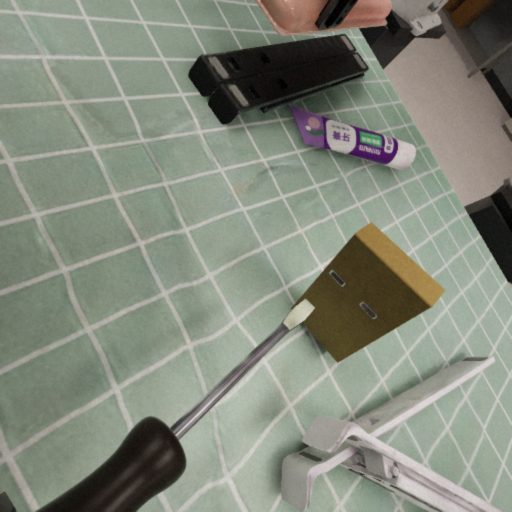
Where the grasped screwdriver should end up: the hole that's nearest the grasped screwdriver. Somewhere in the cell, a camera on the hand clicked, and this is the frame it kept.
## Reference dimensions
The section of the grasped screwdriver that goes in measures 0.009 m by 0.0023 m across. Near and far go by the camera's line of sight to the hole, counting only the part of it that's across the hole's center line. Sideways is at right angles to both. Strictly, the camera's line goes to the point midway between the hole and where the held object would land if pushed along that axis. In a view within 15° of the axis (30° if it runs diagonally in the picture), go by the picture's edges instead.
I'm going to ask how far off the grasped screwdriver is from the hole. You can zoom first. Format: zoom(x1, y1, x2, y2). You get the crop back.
zoom(260, 240, 390, 370)
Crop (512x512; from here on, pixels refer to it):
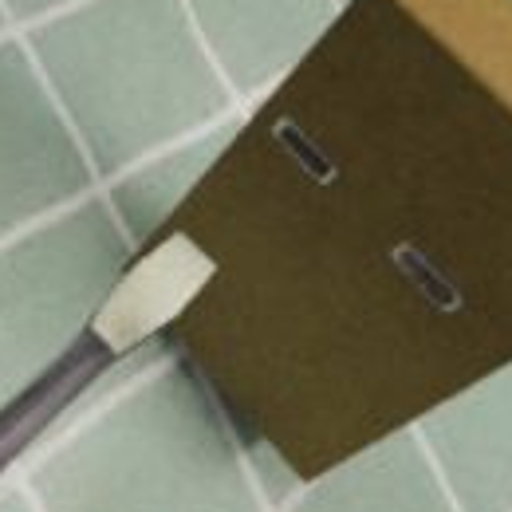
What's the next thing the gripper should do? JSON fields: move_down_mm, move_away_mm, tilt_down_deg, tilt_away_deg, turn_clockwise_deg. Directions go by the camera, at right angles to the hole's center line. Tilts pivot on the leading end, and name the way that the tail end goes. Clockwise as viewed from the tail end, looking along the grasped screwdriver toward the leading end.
{"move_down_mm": -1.8, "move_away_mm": 3.2, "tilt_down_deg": -4, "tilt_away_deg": 6, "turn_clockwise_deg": 2}
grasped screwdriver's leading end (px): (196, 250)
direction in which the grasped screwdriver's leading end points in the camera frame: [0.64, -0.40, 0.66]
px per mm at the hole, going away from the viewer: 4.2
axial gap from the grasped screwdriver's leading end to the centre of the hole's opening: 33.2 mm
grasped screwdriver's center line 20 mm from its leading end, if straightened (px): (108, 320)
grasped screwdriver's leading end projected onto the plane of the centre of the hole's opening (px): (321, 151)
